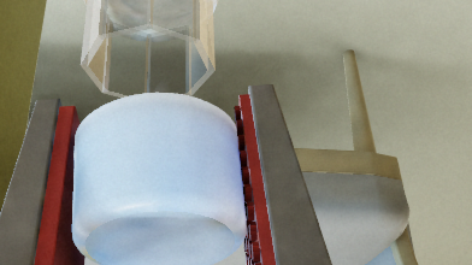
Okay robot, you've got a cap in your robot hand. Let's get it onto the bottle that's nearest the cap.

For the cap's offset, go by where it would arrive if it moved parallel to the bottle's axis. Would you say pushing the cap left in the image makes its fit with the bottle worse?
No
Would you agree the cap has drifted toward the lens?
No
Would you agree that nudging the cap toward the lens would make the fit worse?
No
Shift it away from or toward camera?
Toward
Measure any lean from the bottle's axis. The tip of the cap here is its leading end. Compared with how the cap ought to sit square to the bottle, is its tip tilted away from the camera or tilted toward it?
Away from the camera
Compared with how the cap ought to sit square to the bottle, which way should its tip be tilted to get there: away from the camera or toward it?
Toward it
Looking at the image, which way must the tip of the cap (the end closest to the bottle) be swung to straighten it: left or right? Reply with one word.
right
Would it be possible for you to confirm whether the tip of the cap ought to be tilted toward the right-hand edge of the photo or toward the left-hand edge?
It ought to be tilted toward the right-hand edge.
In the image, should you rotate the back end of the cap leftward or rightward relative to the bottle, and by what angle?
Leftward, 3°
